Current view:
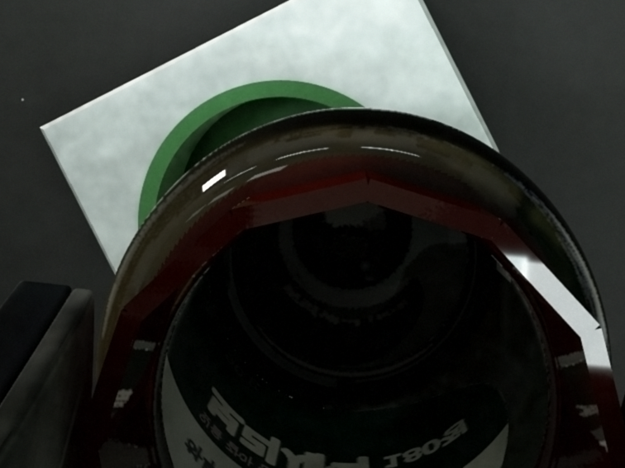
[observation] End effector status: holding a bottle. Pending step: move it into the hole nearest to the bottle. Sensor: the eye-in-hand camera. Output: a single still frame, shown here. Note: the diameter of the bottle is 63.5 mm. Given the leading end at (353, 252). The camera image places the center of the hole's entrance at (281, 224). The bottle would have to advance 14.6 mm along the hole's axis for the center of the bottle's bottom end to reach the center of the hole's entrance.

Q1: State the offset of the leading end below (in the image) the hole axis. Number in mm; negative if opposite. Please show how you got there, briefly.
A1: Leading end at (353, 252), hole at (281, 224)
Gap along the axis ≈ 14.6 mm
Pushed straight in, it lands at (355, 237)
Its miss has a component of 13.3 px toward the bottom of the picture
Scale that way ≈ 3.9 px/mm
Offset = 13.3 / 3.9 = 3.4 mm
Final answer: 3.4
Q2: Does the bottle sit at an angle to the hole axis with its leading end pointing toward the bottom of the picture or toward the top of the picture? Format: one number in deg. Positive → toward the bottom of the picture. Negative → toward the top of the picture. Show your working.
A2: Leading end at (353, 252)
50 mm back along its center line: (354, 299)
If it were straight, that would be at (342, 328)
The difference has a component of 28.6 px toward the top of the picture
At about 5.85 px/mm, that's 28.6 / 5.85 = 4.9 mm
Its tail end leans asin(4.9 / 50) = 6° that way, so its leading end points toward the bottom of the picture
Final answer: 6
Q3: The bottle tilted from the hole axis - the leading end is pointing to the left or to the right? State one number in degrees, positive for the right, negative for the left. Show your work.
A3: Leading end at (353, 252)
50 mm back along its center line: (354, 299)
If it were straight, that would be at (342, 328)
The difference has a component of 12.1 px to the right
At about 5.89 px/mm, that's 12.1 / 5.89 = 2.1 mm
Its tail end leans asin(2.1 / 50) = 2° that way, so its leading end points to the left
Final answer: -2
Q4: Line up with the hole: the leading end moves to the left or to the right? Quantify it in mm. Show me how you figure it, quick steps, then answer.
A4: Leading end at (353, 252), hole at (281, 224)
Gap along the axis ≈ 14.6 mm
Pushed straight in, it lands at (355, 237)
Its miss has a component of 74.5 px to the right
Scale that way ≈ 3.92 px/mm
Offset = 74.5 / 3.92 = 19.0 mm
Final answer: Left, 19.0 mm
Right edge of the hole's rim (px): (408, 224)
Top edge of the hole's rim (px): (280, 96)
